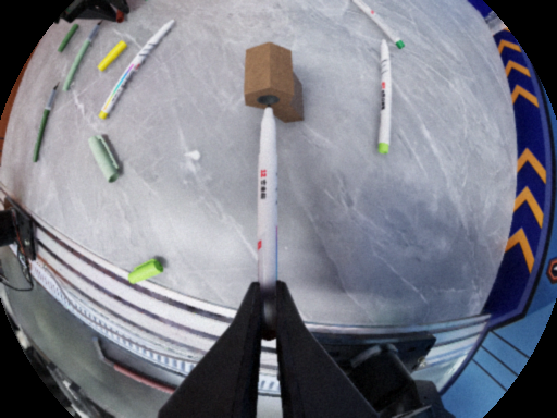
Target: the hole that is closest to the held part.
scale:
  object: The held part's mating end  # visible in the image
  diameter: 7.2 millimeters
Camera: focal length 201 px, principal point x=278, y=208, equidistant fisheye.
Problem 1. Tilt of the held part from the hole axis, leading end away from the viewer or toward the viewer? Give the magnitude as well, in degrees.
Away, 11°
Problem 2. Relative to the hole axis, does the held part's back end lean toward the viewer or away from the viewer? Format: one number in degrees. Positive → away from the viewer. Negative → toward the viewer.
-11
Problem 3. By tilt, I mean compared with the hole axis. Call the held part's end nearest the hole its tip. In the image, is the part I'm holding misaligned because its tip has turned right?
Yes
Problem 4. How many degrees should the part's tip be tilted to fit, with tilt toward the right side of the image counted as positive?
-2°
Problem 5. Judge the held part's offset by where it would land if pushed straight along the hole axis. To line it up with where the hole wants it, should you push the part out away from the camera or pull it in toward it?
Pull in
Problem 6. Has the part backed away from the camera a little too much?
Yes
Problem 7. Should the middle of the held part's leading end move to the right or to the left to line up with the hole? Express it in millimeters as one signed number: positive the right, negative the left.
-0.4
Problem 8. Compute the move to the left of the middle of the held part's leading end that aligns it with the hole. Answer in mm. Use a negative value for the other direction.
0.4
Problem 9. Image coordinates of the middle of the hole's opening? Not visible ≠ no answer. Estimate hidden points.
x=268, y=99
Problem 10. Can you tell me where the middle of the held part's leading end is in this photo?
x=268, y=103
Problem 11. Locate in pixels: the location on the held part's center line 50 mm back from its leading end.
x=267, y=185
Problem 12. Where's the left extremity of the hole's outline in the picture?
x=258, y=100
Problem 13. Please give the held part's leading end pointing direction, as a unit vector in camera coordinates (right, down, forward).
[0.00, -1.00, 0.10]
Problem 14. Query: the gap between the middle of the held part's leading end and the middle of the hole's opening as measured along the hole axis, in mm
1.4 mm
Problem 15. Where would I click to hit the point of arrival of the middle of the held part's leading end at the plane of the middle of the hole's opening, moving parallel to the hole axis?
x=268, y=101
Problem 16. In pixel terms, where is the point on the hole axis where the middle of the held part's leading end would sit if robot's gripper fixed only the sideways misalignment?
x=268, y=102
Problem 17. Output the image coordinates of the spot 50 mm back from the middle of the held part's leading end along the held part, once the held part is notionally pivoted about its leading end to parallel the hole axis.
x=270, y=187
